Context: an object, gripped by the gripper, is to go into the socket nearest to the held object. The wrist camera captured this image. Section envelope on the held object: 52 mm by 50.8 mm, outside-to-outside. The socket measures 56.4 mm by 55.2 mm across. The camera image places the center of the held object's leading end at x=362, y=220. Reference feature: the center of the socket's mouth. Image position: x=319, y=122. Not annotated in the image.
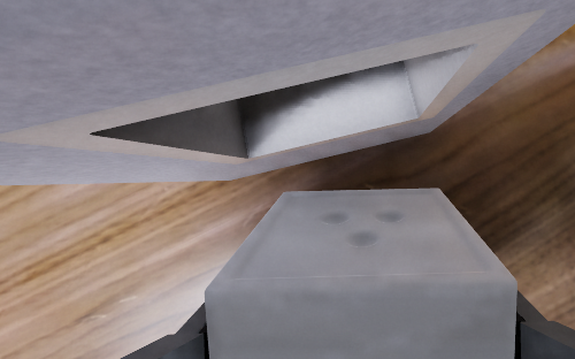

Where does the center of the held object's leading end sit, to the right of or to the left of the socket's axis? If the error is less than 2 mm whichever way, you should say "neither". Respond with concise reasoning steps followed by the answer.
Leading end at x=362, y=220, socket at x=319, y=122
Gap along the axis ≈ 24.7 mm
Pushed straight in, it lands at x=340, y=125
Its miss has a component of 19.4 px to the right
Scale that way ≈ 4.1 px/mm
Offset = 19.4 / 4.1 = 4.7 mm
=> Right
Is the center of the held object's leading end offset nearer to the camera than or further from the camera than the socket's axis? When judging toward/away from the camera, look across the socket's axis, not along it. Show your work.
Leading end at x=362, y=220, socket at x=319, y=122
Gap along the axis ≈ 24.7 mm
Pushed straight in, it lands at x=340, y=125
Its miss has a component of 6.8 px further from the camera
Scale that way ≈ 0.82 px/mm
Offset = 6.8 / 0.82 = 8.3 mm
=> Further
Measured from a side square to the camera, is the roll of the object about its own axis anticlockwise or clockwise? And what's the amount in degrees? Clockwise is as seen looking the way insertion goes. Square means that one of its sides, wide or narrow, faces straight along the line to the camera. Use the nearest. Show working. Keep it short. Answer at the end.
Across its leading end, its midline runs from x=256, y=223 to x=466, y=218
Square to the camera, that would run from x=255, y=223 to x=466, y=217
So it's rolled about 0°
=> 0°
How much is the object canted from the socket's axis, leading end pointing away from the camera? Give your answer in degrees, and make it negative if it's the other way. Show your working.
If it were straight, the object would be seen about 97° from end-on
It's seen about 113° from end-on
Its tail end leans 113 - 97 = 16° further from the camera, so its leading end points nearer to the camera
=> -16
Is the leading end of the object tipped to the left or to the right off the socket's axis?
Right
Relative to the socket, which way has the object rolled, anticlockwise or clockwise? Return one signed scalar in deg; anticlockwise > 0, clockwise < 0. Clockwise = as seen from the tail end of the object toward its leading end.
0
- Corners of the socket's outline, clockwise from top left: x=84, y=134, x=480, y=42, x=418, y=118, x=247, y=158
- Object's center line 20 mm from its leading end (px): x=363, y=296
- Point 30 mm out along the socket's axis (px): x=348, y=256
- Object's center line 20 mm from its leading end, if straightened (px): x=381, y=305
